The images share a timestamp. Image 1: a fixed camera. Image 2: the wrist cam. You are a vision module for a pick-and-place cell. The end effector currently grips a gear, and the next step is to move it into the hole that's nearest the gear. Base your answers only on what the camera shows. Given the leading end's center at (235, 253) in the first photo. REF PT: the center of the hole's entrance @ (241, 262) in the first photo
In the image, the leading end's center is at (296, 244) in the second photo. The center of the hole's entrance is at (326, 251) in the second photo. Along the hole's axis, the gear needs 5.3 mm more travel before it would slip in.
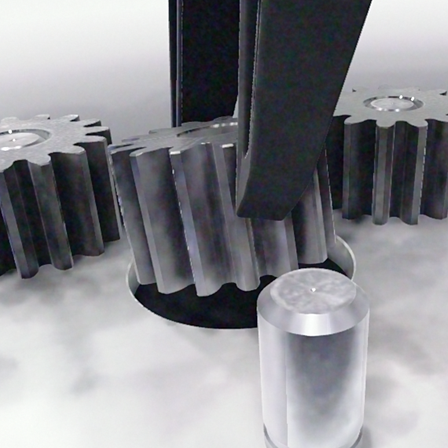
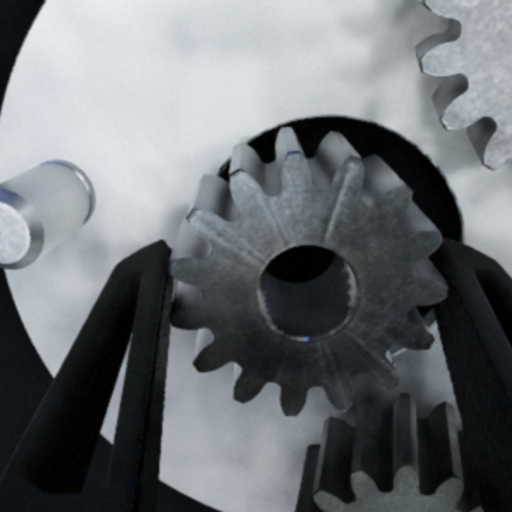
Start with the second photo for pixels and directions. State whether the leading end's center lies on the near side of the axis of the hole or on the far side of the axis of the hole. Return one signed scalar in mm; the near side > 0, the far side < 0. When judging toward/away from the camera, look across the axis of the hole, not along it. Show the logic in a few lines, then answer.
The second photo: leading end at (296, 244), hole at (326, 251)
The first photo: leading end at (235, 253), hole at (241, 262)
Let g be the gap along the axis, d the offset away from the second photo's camera, and s the offset to the right in the second photo
s ≈ -5.6 mm
In the second photo it looks 0.1 mm out along the axis: 0.33 g + 0.94 d + 0.06 s = 0.1
In the first photo it looks 1.8 mm out along the axis: 0.87 g + 0.03 d + 0.49 s = 1.8
Solving: g = 5.3 mm, d = -1.4 mm
=> 1.4
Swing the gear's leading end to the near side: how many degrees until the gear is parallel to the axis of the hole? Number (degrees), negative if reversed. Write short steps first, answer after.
Leading end at (296, 244)
20 mm back along its center line: (304, 279)
If it were straight, that would be at (281, 283)
The difference has a component of 10.0 px to the near side
At about 5.87 px/mm, that's 10.0 / 5.87 = 1.7 mm
Its rear end leans asin(1.7 / 20) = 5° that way, so its leading end points to the far side
=> 5
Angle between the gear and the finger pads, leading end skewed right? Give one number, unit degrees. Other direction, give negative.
0
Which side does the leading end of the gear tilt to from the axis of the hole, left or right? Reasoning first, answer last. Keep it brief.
Leading end at (296, 244)
20 mm back along its center line: (304, 279)
If it were straight, that would be at (281, 283)
The difference has a component of 20.8 px right
At about 6.35 px/mm, that's 20.8 / 6.35 = 3.3 mm
Its rear end leans asin(3.3 / 20) = 9° that way, so its leading end points left
=> Left
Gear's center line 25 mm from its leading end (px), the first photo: (215, 135)
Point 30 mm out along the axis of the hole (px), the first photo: (233, 131)
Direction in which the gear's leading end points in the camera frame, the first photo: [0.13, 0.93, 0.33]
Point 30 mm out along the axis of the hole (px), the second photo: (308, 314)
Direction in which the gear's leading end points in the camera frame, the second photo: [0.02, -0.36, 0.93]
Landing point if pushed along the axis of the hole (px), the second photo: (300, 235)
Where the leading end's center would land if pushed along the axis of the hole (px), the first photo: (237, 275)
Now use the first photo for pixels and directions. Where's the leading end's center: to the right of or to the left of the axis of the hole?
Left
